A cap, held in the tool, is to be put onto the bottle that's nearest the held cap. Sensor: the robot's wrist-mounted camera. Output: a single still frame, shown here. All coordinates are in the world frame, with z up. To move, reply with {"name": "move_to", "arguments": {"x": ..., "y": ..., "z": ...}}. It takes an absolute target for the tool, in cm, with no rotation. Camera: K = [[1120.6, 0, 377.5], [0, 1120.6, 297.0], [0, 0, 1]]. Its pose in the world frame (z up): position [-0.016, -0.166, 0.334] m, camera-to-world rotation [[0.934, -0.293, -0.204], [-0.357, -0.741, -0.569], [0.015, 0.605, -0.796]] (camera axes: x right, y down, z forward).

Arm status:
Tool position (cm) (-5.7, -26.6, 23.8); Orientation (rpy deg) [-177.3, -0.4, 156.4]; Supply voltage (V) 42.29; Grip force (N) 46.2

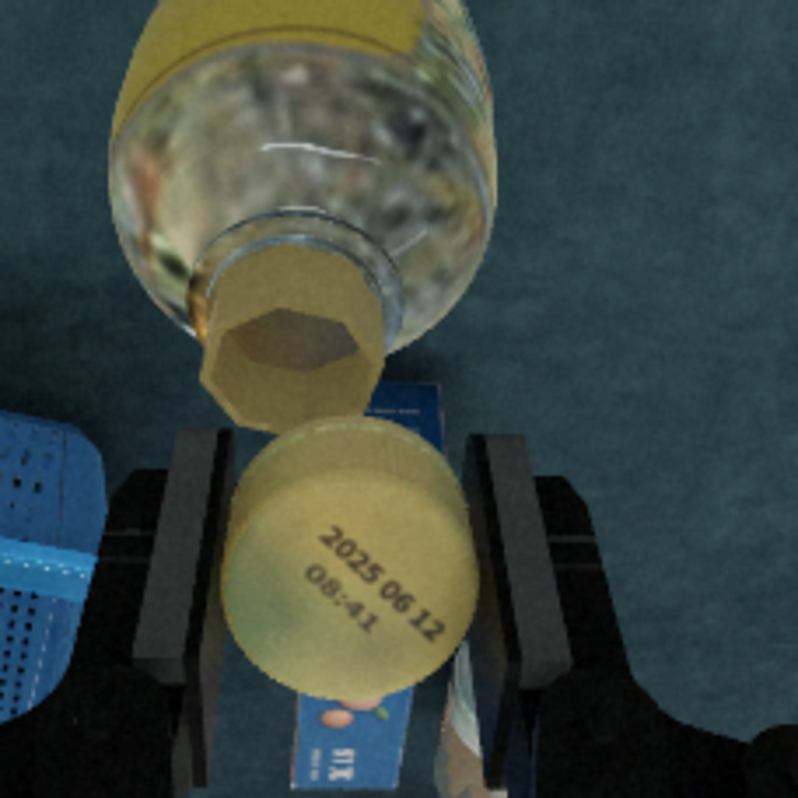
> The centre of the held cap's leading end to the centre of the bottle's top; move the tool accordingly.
{"name": "move_to", "arguments": {"x": -6.1, "y": -25.4, "z": 21.9}}

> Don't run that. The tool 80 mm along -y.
{"name": "move_to", "arguments": {"x": -5.7, "y": -34.6, "z": 23.8}}

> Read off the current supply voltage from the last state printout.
42.29 V
